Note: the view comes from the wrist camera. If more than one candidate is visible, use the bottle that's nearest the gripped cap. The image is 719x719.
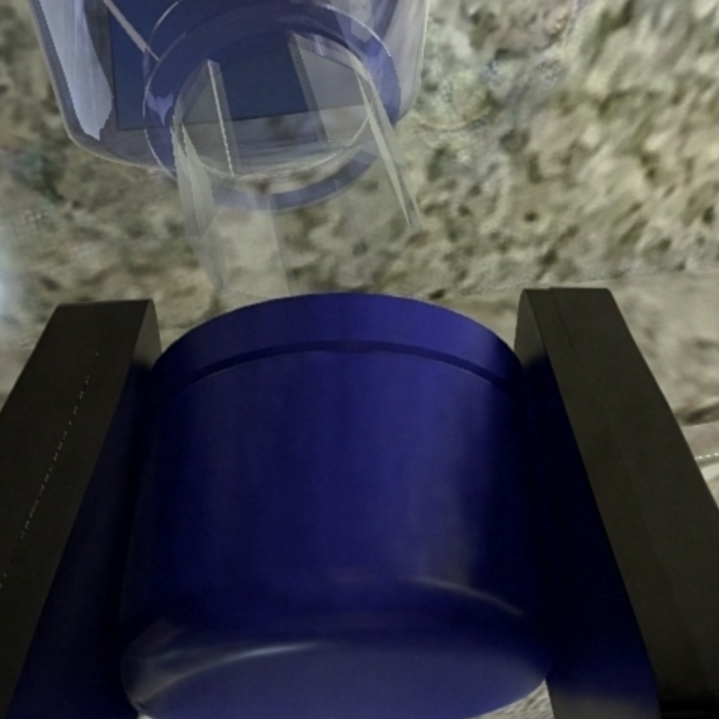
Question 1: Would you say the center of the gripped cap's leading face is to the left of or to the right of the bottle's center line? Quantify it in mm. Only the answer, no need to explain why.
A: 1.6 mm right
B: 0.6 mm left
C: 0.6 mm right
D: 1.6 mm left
D
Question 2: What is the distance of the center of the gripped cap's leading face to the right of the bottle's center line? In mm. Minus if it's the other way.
-1.6
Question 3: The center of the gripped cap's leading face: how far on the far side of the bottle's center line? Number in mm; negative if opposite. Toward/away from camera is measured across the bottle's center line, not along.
-6.0
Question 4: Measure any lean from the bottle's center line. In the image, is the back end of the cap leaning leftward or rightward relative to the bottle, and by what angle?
Leftward, 13°
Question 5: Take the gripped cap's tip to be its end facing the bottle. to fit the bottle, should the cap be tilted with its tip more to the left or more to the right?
left
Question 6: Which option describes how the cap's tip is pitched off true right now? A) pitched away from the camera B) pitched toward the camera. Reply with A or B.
B
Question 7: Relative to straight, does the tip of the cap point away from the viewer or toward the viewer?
toward
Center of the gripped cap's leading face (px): [339, 405]
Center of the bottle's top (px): [310, 233]
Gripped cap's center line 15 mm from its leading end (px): [340, 587]
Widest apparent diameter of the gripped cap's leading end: 381 px
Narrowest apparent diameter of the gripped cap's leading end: 193 px
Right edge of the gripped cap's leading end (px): [526, 388]
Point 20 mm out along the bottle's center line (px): [352, 381]
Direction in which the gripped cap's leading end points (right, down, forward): [-0.07, -0.76, 0.65]
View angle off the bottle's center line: 46°
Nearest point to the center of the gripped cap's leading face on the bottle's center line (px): [367, 436]
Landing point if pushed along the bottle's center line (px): [285, 198]
